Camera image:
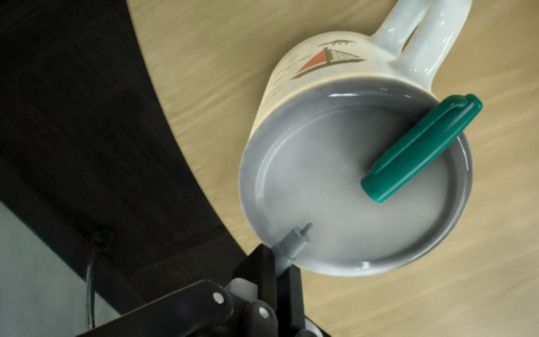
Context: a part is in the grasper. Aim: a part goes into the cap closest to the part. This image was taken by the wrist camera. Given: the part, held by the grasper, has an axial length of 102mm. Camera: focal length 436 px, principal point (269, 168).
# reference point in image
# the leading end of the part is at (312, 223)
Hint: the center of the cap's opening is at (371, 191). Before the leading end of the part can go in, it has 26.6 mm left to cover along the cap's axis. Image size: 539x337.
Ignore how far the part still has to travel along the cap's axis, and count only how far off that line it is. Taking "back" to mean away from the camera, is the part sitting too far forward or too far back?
too far forward
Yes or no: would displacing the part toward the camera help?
No
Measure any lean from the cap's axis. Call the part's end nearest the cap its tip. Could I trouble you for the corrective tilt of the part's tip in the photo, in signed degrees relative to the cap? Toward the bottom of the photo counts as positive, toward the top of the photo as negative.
+5°
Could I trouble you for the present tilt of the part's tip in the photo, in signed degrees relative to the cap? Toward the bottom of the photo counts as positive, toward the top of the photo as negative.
-5°
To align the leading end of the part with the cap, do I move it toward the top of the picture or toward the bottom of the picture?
Down
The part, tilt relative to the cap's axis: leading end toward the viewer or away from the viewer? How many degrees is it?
Away, 10°
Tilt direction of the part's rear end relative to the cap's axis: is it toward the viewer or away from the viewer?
Toward
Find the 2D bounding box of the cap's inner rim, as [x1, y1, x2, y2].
[361, 180, 380, 201]
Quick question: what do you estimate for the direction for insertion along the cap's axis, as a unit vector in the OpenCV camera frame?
[0.62, -0.65, -0.44]
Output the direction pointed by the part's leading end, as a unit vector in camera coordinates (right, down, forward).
[0.63, -0.73, -0.26]
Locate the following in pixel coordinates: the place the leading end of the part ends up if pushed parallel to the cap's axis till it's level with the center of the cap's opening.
(357, 182)
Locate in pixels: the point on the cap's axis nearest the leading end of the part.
(325, 230)
